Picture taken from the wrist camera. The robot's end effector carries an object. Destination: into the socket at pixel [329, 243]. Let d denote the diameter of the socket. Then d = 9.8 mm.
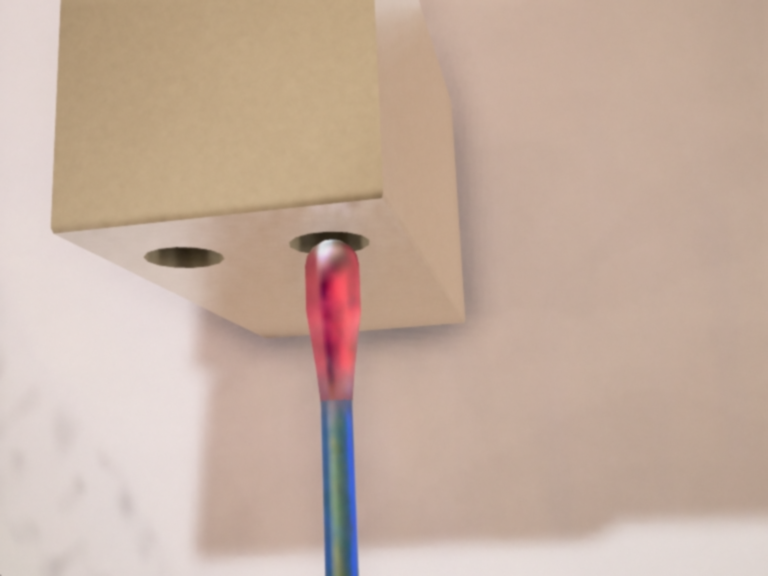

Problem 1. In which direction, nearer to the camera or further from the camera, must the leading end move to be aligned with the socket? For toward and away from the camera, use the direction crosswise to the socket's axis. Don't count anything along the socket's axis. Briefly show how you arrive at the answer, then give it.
Leading end at (331, 240), socket at (329, 243)
Gap along the axis ≈ 2.1 mm
Pushed straight in, it lands at (330, 222)
Its miss has a component of 21.1 px nearer to the camera
Scale that way ≈ 2.51 px/mm
Offset = 21.1 / 2.51 = 8.4 mm
Answer: Further

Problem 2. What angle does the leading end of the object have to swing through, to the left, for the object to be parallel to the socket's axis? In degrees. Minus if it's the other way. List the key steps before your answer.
Leading end at (331, 240)
30 mm back along its center line: (340, 521)
If it were straight, that would be at (340, 521)
The difference has a component of 0.4 px to the right
At about 9.74 px/mm, that's 0.4 / 9.74 = 0.0 mm
Its tail end leans asin(0.0 / 30) = 0° that way
Answer: 0

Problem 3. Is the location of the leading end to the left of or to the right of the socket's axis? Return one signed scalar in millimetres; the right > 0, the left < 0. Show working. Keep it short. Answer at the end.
Leading end at (331, 240), socket at (329, 243)
Gap along the axis ≈ 2.1 mm
Pushed straight in, it lands at (330, 222)
Its miss has a component of 2.1 px to the right
Scale that way ≈ 8.69 px/mm
Offset = 2.1 / 8.69 = 0.2 mm
Answer: +0.2
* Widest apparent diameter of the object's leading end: 45 px
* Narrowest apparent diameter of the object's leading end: 12 px
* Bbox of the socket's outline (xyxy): [289, 231, 369, 254]
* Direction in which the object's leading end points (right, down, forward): [-0.04, -0.98, 0.22]
